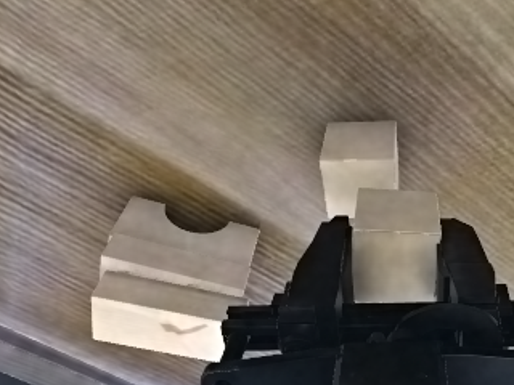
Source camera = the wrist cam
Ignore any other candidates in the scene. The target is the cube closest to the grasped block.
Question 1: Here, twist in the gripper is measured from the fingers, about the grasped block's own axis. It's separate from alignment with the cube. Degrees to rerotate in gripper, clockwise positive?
-5°

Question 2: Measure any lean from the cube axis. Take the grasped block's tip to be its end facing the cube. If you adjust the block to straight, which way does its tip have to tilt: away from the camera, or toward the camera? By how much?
Toward the camera, 9 degrees

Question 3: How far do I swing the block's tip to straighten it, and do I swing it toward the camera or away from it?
9°, toward the camera

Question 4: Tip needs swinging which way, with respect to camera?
Toward the camera.

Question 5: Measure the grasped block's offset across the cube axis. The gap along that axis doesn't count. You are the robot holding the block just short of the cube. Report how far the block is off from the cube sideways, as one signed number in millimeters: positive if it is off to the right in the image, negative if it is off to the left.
+14.5 mm

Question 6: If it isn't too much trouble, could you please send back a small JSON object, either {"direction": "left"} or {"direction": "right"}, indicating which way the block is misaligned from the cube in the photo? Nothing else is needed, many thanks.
{"direction": "right"}

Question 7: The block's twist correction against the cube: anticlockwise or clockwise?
The twist correction is anticlockwise.
